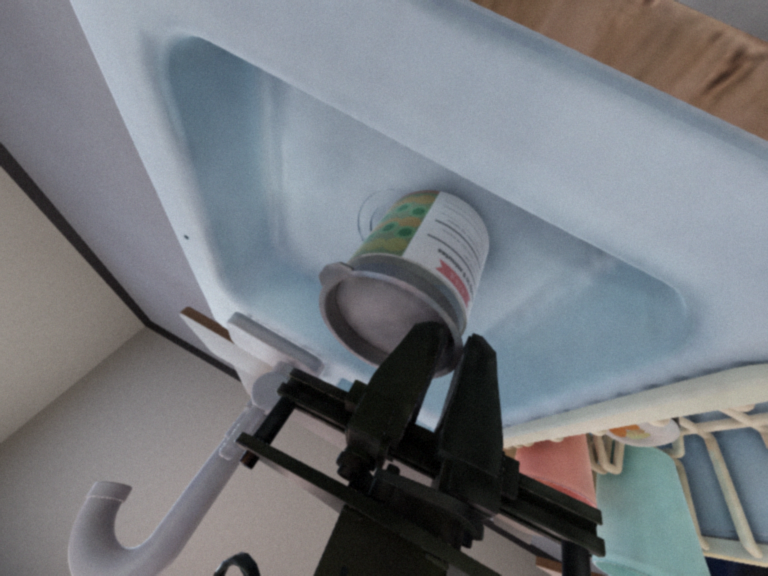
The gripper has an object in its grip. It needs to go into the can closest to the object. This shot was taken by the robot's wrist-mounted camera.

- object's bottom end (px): (394, 315)
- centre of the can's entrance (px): (398, 307)
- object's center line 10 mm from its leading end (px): (385, 332)
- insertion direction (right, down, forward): [0.41, -0.67, 0.62]
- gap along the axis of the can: 4.8 mm
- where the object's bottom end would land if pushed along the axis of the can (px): (398, 308)
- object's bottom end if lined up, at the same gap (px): (394, 314)

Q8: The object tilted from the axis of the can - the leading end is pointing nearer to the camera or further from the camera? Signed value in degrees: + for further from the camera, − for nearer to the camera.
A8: 4

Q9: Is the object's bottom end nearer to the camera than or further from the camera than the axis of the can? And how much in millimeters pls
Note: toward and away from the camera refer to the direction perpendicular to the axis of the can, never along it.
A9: further, 0.8 mm
